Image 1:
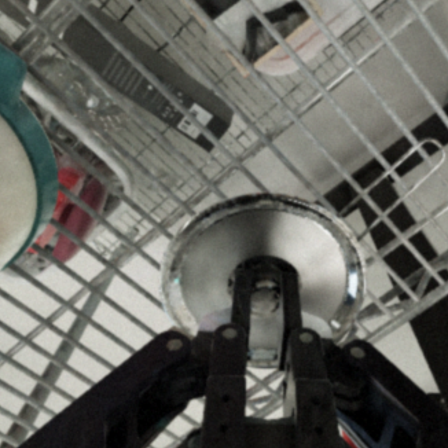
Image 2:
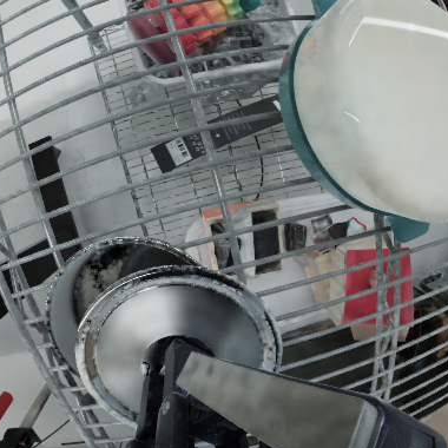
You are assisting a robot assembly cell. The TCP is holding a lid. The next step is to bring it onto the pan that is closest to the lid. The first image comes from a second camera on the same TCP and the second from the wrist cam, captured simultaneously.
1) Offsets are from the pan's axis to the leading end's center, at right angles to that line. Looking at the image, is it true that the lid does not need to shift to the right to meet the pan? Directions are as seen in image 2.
Yes
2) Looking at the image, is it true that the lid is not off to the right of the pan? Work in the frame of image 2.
No
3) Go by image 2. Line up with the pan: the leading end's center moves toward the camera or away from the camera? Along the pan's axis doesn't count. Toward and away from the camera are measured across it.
toward
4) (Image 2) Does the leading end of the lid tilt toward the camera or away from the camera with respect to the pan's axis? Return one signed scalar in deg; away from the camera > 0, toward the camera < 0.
0
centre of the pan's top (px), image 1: (271, 301)
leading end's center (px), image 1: (264, 282)
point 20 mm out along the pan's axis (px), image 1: (271, 329)
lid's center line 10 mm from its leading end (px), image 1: (264, 295)
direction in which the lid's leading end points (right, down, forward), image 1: [-0.06, -0.35, 0.94]
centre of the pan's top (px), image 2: (133, 332)
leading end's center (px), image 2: (178, 362)
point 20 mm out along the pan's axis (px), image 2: (126, 354)
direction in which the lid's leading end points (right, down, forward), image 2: [-0.03, -0.35, 0.94]
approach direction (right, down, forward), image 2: [-0.02, -0.34, 0.94]
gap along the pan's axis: 15 mm
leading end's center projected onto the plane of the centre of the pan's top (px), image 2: (179, 345)
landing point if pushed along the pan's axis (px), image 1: (265, 263)
